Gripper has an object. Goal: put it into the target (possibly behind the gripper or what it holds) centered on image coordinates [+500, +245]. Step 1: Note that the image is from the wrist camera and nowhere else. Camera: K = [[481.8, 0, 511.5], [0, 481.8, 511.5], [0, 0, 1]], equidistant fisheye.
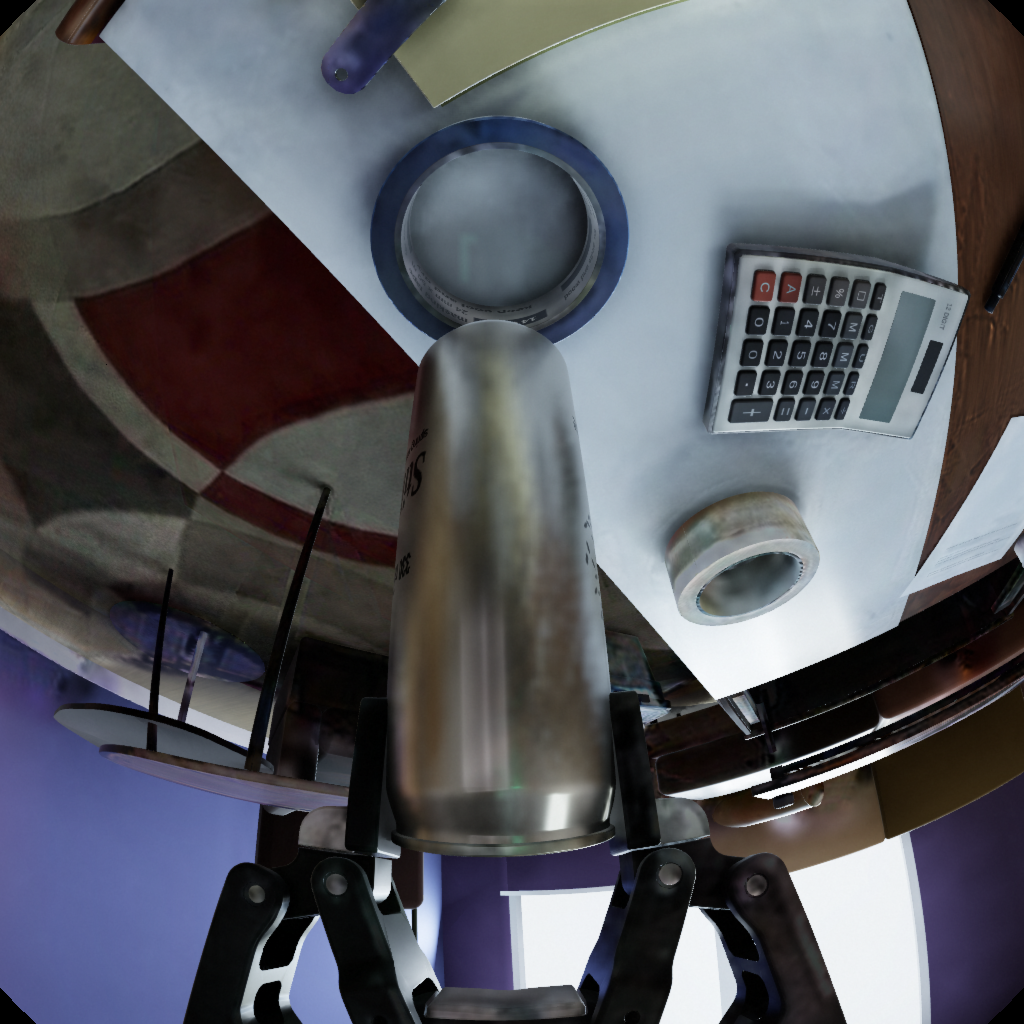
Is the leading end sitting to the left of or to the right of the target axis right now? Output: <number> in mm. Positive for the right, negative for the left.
-4.8

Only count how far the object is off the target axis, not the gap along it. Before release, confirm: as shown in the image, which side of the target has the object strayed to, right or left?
Left

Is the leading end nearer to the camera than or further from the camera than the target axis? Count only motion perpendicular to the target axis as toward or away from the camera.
further

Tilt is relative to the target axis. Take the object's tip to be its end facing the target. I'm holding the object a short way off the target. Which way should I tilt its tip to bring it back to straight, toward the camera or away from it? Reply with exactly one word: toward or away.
away

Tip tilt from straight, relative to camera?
9.7° toward the camera.

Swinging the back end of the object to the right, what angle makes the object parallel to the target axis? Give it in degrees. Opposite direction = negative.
0.8

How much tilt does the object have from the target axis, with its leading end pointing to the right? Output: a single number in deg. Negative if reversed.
0.8

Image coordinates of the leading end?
[492, 369]

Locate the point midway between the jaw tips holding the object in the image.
[499, 700]

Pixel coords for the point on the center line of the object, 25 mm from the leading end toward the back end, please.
[493, 418]

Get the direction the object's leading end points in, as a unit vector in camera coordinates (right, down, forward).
[-0.03, -0.85, 0.53]

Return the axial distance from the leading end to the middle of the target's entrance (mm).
17.5 mm

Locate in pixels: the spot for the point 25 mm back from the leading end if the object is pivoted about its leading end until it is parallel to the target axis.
[493, 408]

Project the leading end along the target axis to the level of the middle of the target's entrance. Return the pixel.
[492, 347]

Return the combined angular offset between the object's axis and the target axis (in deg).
9.7°
